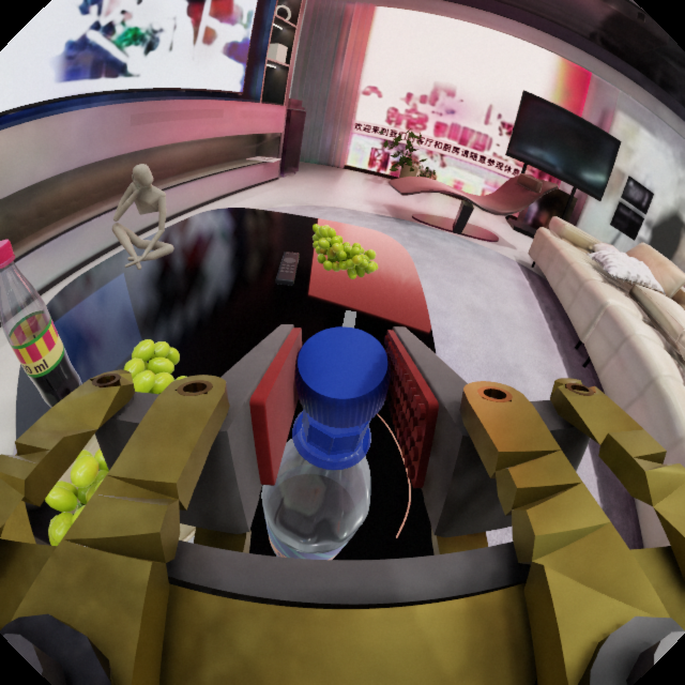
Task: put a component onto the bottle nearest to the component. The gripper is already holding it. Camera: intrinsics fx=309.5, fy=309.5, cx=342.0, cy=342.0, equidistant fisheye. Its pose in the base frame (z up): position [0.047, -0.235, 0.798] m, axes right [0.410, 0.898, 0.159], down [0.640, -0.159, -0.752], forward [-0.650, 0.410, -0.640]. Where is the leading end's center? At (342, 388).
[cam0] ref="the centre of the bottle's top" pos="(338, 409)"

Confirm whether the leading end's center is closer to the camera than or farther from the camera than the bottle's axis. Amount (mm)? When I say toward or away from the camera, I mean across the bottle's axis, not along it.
farther, 2 mm
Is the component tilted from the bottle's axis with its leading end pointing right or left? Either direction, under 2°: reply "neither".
right
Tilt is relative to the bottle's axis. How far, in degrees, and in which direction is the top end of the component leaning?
7° to the left
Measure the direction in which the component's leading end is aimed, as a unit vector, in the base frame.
[-0.08, 0.20, -0.98]
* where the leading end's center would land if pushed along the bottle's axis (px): (337, 405)
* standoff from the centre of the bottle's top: 10 mm
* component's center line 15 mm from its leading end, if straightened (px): (350, 356)
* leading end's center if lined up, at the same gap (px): (342, 392)
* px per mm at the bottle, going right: 2.8
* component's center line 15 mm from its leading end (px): (342, 361)
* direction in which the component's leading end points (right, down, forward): [-0.01, 0.65, 0.76]
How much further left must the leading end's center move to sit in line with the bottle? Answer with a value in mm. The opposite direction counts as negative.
-1
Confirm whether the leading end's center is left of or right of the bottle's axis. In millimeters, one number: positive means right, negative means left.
-1
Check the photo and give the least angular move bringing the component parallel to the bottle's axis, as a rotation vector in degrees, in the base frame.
[-12, -5, 0]
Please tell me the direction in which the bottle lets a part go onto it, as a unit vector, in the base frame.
[0.00, 0.00, -1.00]
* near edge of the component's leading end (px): (333, 427)
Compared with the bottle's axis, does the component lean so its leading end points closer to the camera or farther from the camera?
farther
